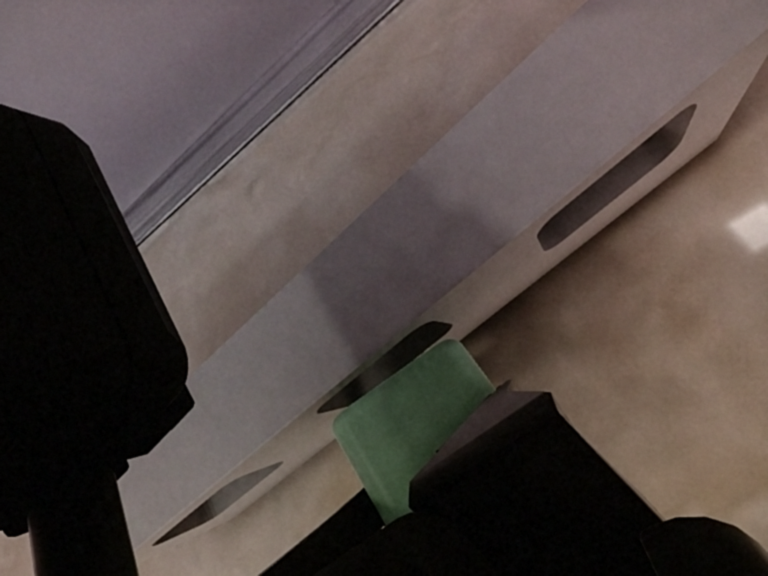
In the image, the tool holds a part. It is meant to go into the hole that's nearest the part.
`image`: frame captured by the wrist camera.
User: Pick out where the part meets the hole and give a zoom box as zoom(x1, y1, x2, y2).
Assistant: zoom(230, 190, 530, 490)
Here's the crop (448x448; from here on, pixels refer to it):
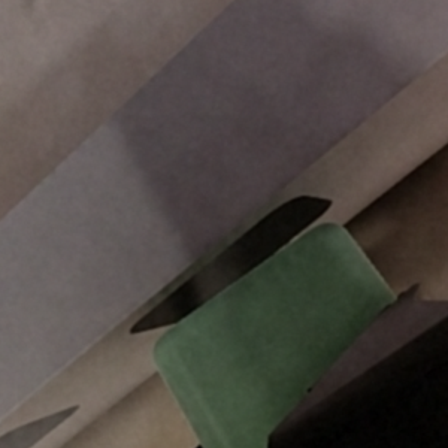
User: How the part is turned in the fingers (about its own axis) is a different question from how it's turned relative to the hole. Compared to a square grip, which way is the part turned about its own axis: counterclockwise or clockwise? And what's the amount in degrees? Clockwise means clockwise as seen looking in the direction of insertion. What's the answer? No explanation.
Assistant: 20° clockwise
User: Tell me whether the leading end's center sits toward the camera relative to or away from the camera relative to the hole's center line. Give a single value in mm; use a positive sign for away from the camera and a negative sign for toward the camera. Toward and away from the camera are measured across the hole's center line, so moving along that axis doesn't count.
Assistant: -5.7
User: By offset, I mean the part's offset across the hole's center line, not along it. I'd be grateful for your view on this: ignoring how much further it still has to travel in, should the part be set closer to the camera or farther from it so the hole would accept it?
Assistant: farther
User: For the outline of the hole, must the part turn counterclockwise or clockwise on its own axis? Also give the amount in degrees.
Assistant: 16° counterclockwise
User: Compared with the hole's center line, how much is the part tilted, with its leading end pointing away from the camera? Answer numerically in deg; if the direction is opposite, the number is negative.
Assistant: 0
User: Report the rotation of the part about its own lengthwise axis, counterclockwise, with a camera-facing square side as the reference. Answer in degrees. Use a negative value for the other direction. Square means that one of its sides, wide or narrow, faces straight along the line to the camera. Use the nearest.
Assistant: 5
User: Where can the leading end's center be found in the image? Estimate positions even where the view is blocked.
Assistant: x=248, y=285
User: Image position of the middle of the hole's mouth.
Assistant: x=234, y=265
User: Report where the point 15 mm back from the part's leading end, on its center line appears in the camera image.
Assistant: x=293, y=354
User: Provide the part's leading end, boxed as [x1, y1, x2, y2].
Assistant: [140, 211, 337, 348]
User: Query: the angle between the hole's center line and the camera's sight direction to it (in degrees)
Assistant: 78
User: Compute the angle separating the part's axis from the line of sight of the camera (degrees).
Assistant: 80
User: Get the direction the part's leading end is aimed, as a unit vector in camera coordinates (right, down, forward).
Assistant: [-0.54, -0.76, 0.36]
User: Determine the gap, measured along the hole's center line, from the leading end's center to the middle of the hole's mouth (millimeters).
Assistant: 5.9
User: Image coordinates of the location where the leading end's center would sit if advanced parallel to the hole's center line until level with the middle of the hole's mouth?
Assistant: x=231, y=260
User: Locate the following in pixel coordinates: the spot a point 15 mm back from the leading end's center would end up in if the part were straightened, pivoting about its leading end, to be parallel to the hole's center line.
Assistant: x=293, y=354
